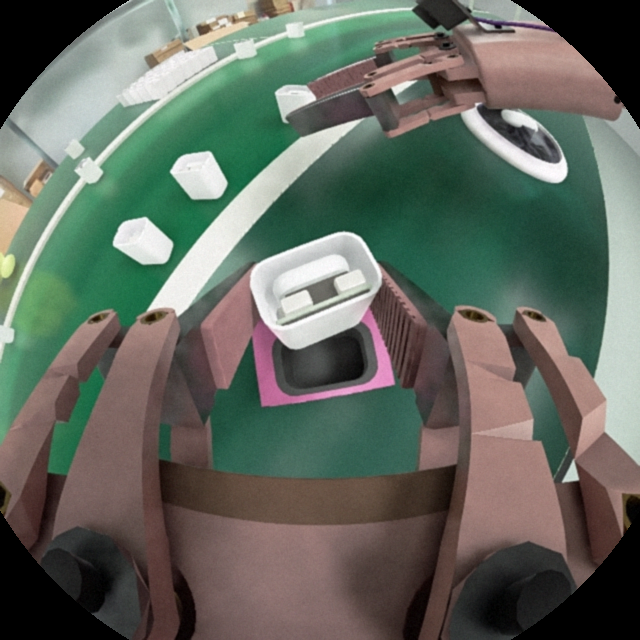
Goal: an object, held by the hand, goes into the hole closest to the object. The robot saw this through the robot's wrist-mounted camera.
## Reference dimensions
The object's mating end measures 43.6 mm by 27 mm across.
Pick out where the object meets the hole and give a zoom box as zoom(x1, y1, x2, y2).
zoom(200, 200, 410, 410)
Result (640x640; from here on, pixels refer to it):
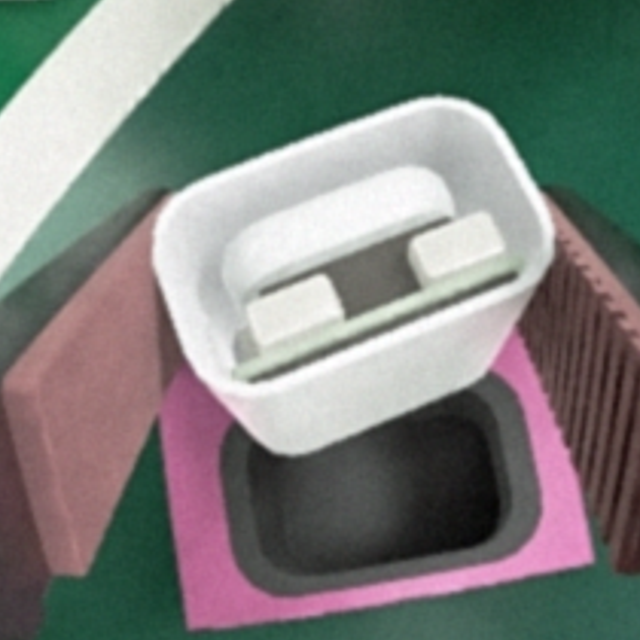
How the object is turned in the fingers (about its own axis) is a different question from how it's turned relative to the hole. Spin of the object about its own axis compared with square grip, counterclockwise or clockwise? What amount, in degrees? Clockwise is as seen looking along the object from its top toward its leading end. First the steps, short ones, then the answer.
Across its leading end, its midline runs from (240, 398) to (474, 302)
Square in the fingers, that would run from (232, 350) to (486, 348)
So it's rolled about 23° counterclockwise
So: 23° counterclockwise
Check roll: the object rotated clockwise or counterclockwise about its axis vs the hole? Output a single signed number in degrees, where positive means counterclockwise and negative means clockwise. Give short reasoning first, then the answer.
Across its leading end, its midline runs from (240, 398) to (474, 302)
Matched to the hole, that would run from (233, 370) to (483, 328)
So it's rolled about 13° counterclockwise
So: 13
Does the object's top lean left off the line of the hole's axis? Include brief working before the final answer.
Leading end at (359, 349)
30 mm back along its center line: (355, 284)
If it were straight, that would be at (335, 289)
The difference has a component of 20.0 px right
At about 7.65 px/mm, that's 20.0 / 7.65 = 2.6 mm
Its top leans asin(2.6 / 30) = 5° that way, so its leading end points left
So: no
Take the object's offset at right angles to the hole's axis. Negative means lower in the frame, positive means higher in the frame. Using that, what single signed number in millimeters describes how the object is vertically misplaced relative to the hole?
+21.0 mm
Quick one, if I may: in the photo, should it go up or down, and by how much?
Down, 21.0 mm
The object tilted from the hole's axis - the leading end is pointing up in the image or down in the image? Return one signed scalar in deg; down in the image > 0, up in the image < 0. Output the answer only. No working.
1
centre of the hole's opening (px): (377, 481)
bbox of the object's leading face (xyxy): [228, 249, 490, 456]
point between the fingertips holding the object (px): (356, 251)
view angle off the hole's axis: 7°
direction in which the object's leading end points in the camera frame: [0.01, 0.26, 0.96]
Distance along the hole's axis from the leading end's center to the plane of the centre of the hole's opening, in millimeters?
Hard to tell from nearly end-on: about 2 to 17 mm. A side view would settle it.
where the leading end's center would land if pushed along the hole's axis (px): (365, 365)
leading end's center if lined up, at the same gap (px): (371, 475)
